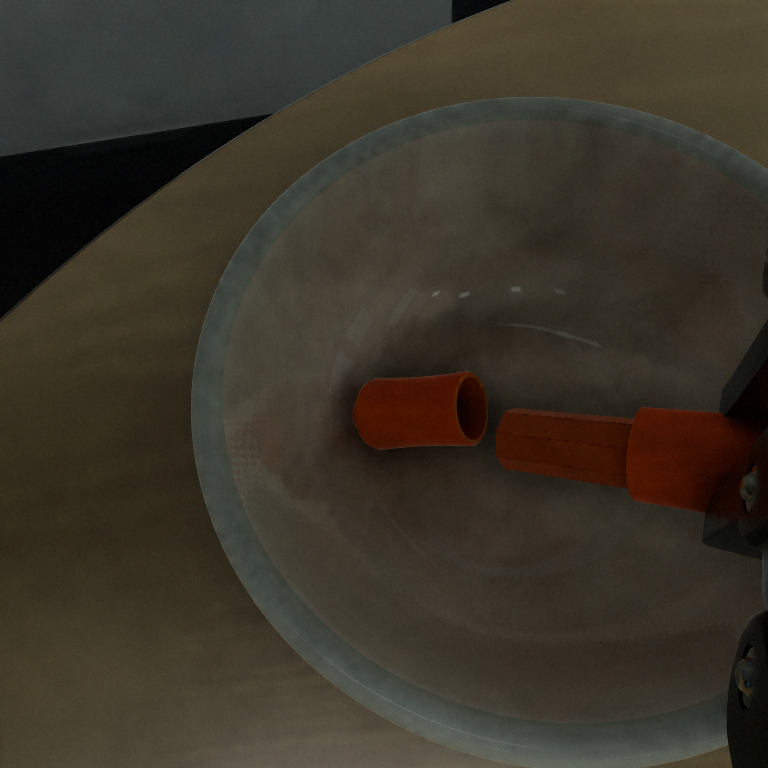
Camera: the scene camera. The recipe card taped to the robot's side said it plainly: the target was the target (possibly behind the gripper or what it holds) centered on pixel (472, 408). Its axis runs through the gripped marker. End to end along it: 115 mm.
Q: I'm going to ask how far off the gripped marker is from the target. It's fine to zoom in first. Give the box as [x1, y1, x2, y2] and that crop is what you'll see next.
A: [340, 320, 710, 690]
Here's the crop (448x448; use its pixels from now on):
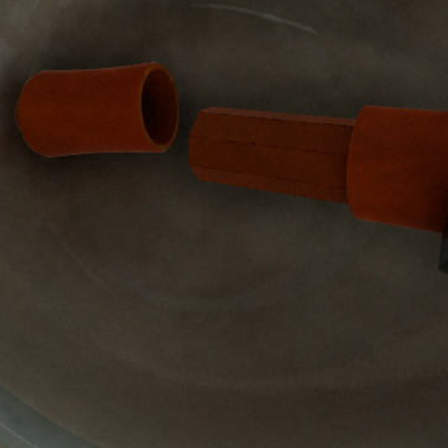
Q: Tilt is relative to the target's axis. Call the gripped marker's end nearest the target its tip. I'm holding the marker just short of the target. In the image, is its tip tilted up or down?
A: Up
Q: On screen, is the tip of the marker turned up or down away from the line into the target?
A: up
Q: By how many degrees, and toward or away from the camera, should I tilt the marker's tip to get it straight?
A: 3 degrees, toward the camera.
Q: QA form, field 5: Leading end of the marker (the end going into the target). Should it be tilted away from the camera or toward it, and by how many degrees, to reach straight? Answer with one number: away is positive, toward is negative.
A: -3°
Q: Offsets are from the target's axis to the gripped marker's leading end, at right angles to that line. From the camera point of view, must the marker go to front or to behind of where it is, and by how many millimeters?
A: To behind, 3.4 mm
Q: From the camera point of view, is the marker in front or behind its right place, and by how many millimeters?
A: In front, 3.4 mm
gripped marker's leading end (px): [205, 143]
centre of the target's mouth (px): [159, 106]
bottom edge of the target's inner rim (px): [162, 145]
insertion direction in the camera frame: [-0.81, 0.08, 0.58]
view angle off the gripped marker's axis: 64°
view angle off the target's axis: 63°
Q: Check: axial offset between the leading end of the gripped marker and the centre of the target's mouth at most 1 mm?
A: no
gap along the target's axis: 10.5 mm
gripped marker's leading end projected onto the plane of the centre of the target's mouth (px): [153, 144]
